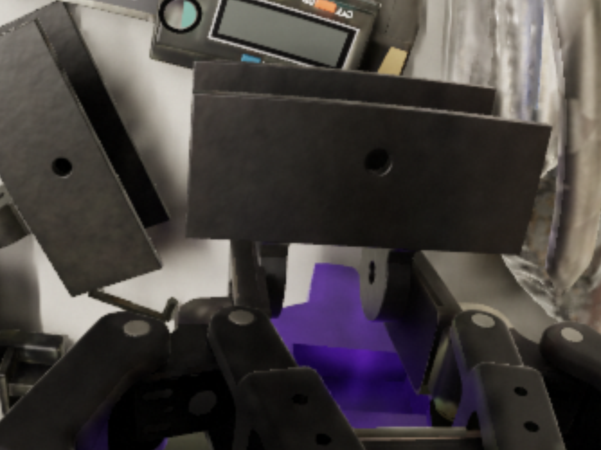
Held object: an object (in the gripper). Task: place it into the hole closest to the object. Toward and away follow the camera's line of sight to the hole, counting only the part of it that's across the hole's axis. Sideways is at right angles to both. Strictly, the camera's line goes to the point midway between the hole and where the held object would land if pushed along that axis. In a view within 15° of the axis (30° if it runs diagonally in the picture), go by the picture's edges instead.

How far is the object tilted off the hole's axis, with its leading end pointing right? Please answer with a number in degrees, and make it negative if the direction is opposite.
+4

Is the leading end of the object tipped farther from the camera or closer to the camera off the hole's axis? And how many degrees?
closer, 3 deg

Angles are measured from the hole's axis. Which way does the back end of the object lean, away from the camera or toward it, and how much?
Away from the camera, 3 degrees.

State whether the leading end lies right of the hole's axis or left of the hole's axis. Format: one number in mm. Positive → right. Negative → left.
-15.9

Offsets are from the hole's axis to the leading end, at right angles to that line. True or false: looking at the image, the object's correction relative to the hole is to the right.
True

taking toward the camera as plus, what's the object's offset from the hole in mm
+7.0 mm

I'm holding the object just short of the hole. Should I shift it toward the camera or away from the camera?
I should shift it away from the camera.
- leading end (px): [319, 312]
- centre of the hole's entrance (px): [361, 378]
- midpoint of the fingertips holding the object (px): [322, 269]
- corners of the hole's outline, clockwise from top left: [292, 343], [414, 353], [434, 415], [299, 406]
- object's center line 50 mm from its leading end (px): [349, 119]
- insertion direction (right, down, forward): [-0.10, 0.85, 0.52]
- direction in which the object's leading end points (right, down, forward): [-0.06, 0.89, 0.45]
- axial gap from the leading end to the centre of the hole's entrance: 22.5 mm
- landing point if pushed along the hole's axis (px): [301, 378]
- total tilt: 5 deg
